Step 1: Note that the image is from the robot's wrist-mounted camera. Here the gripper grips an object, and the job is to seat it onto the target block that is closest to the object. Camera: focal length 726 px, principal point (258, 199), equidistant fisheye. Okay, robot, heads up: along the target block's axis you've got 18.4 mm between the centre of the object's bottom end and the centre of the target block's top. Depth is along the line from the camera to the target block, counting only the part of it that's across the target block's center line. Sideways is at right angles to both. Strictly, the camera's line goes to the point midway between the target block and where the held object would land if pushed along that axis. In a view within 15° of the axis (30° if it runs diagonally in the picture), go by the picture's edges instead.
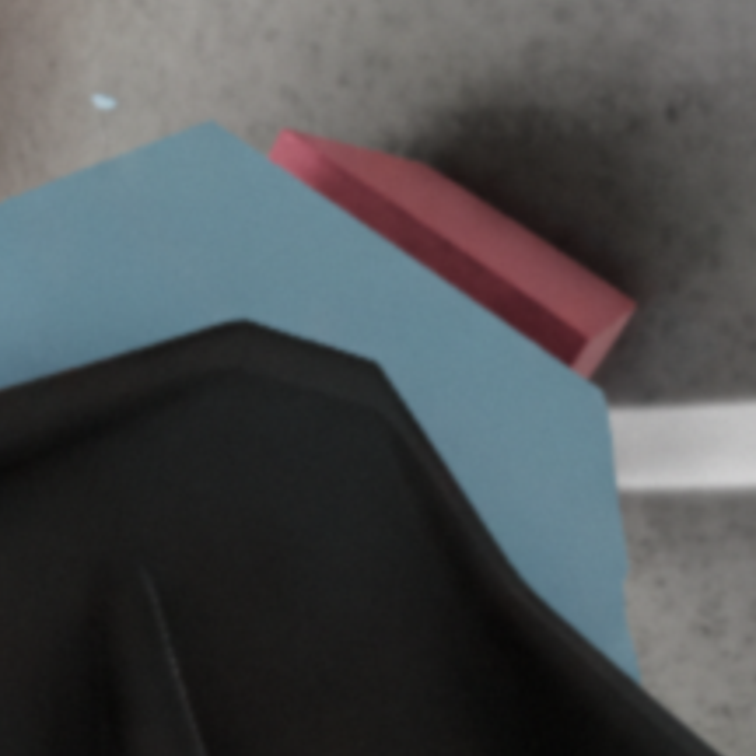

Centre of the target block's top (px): (325, 379)
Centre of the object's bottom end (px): (282, 425)
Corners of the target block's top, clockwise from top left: (280, 122), (592, 339), (365, 624), (139, 397)
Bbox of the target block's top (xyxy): [139, 122, 592, 624]
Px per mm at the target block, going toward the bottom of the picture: 6.2
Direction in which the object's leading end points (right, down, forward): [0.34, -0.23, 0.91]
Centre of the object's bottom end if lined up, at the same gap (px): (256, 398)
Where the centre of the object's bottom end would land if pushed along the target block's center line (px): (349, 402)

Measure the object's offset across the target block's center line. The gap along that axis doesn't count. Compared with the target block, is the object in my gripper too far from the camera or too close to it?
It's too close to the camera.

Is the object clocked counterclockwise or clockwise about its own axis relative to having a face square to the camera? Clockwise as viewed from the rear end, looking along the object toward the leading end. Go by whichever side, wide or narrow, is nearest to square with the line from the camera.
Clockwise

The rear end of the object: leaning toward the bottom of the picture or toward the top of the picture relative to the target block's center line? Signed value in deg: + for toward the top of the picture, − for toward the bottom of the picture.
-21

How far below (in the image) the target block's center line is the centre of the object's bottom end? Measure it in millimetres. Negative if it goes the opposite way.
+4.7

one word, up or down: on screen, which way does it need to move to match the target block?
up

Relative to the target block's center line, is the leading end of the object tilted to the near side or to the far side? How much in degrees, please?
Far side, 8°

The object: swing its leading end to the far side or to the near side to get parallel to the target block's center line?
Near side

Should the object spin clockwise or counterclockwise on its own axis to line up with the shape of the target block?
Counterclockwise

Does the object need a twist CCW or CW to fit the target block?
It needs a 6° twist CCW.
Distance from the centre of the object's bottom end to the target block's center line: 5.5 mm
